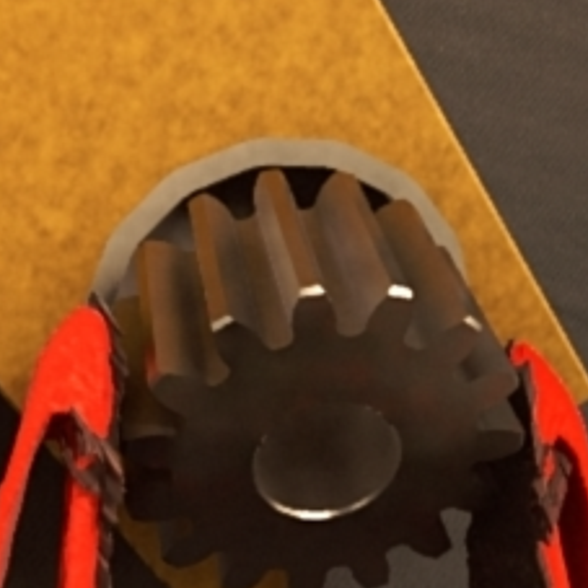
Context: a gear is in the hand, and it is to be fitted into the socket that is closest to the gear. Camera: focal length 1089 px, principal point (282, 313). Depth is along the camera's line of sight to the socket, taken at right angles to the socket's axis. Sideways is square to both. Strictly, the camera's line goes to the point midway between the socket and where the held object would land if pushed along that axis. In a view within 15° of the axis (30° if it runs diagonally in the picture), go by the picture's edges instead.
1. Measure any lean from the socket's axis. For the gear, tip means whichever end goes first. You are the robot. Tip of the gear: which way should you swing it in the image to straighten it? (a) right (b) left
b

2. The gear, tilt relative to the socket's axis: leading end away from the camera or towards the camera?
Towards

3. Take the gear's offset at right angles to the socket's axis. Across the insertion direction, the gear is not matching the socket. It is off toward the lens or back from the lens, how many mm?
Toward the lens, 3.7 mm.

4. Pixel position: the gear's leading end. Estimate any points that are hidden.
(287, 323)

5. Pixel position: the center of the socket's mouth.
(283, 332)

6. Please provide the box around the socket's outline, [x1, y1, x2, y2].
[111, 165, 446, 483]

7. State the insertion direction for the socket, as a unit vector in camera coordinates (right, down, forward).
[-0.19, -0.35, 0.92]

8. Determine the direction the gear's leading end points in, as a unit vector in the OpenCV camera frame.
[-0.16, -0.55, 0.82]

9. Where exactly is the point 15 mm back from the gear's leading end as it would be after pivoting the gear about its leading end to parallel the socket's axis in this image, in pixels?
(313, 373)

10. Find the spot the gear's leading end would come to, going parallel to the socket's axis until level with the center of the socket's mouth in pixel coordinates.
(277, 305)
